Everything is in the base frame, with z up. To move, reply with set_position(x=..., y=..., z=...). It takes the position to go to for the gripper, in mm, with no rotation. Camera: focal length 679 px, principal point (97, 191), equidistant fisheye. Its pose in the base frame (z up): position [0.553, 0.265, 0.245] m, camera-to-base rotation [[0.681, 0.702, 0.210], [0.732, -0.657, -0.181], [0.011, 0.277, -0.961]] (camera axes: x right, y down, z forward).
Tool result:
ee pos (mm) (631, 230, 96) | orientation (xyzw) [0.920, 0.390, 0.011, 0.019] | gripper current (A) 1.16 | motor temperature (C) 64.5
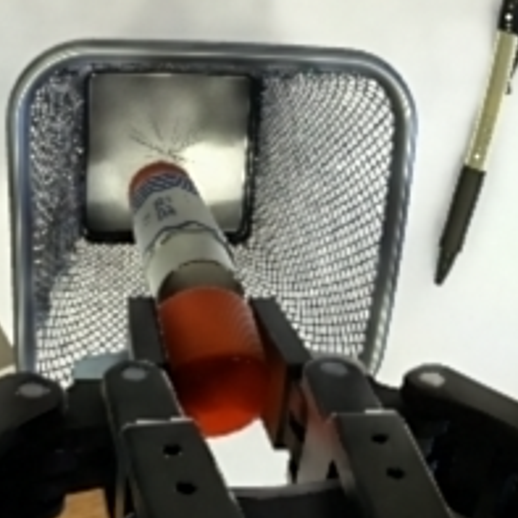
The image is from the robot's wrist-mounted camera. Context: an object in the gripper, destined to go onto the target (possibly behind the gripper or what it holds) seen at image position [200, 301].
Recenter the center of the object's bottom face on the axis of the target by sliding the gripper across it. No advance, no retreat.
set_position(x=629, y=233, z=96)
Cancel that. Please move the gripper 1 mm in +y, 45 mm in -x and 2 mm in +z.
set_position(x=586, y=231, z=98)
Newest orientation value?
[0.920, 0.390, 0.011, 0.019]
